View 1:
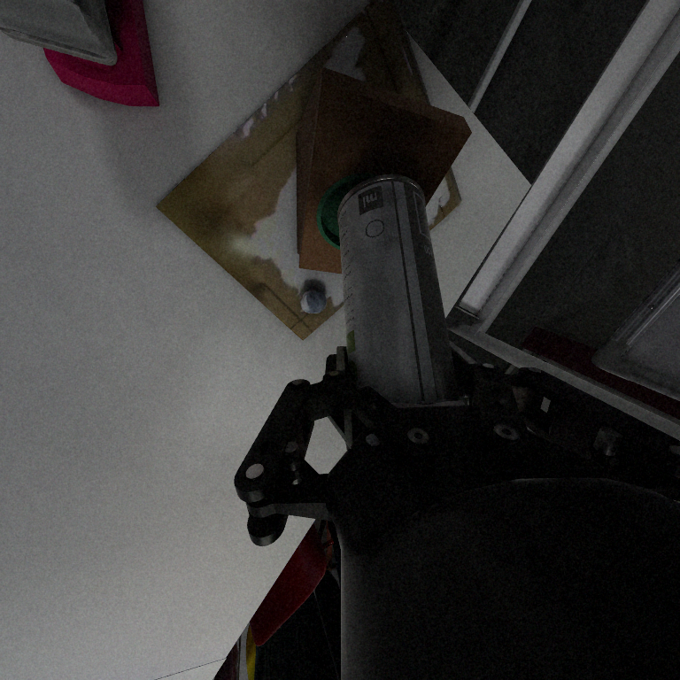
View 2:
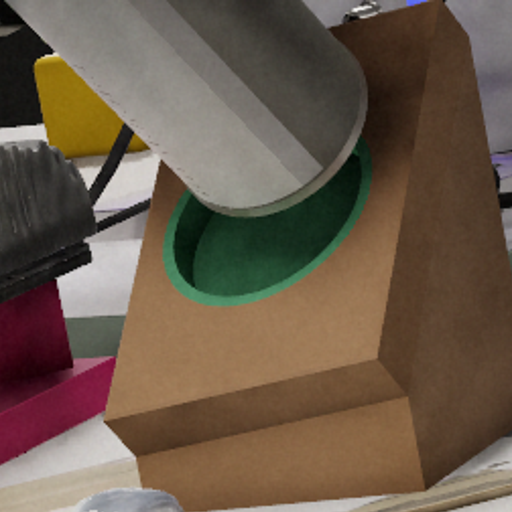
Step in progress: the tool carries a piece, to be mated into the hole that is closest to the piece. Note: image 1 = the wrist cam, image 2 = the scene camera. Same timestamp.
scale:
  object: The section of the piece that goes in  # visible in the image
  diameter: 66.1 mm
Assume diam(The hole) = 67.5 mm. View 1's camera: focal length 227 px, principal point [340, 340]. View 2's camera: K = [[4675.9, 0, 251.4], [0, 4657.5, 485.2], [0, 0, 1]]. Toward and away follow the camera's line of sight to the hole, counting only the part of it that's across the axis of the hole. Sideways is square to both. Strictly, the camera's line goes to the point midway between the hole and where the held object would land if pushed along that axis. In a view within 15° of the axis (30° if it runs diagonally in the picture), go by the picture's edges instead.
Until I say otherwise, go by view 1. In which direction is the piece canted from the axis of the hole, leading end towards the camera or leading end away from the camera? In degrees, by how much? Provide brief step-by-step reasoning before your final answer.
Leading end at [379, 214]
50 mm back along its center line: [386, 272]
If it were straight, that would be at [388, 264]
The difference has a component of 8.4 px away from the camera
At about 0.95 px/mm, that's 8.4 / 0.95 = 8.8 mm
Its rear end leans asin(8.8 / 50) = 10° that way, so its leading end points towards the camera
Answer: towards, 10 deg
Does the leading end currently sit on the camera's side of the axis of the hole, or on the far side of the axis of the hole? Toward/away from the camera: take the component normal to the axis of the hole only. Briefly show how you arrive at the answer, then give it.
View 1: leading end at [379, 214], hole at [359, 219]
View 2: leading end at [272, 124], hole at [266, 209]
Let g be the gap along the axis, d the offset away from view 1's camera, and s the offset to the right in view 1
s ≈ 16.5 mm
In view 1 it looks -0.7 mm out along the axis: 0.62 g + 0.78 d - 0.05 s = -0.7
In view 2 it looks 19.5 mm out along the axis: 0.78 g - 0.62 d - 0.1 s = 19.5
Solving: g = 16.7 mm, d = -13.1 mm
Answer: camera's side
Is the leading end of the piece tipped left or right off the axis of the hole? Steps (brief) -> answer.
Leading end at [379, 214]
50 mm back along its center line: [386, 272]
If it were straight, that would be at [388, 264]
The difference has a component of 2.1 px left
At about 1.46 px/mm, that's 2.1 / 1.46 = 1.4 mm
Its rear end leans asin(1.4 / 50) = 2° that way, so its leading end points right
Answer: right
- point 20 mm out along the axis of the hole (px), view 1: [361, 236]
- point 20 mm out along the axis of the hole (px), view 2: [234, 170]
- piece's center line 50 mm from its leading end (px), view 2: [196, 43]
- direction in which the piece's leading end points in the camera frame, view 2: [0.47, 0.43, 0.77]
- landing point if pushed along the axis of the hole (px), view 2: [298, 156]
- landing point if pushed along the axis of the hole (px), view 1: [377, 200]
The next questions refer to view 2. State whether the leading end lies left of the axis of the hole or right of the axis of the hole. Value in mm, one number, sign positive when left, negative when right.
-18.3
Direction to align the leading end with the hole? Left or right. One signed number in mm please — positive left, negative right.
18.3
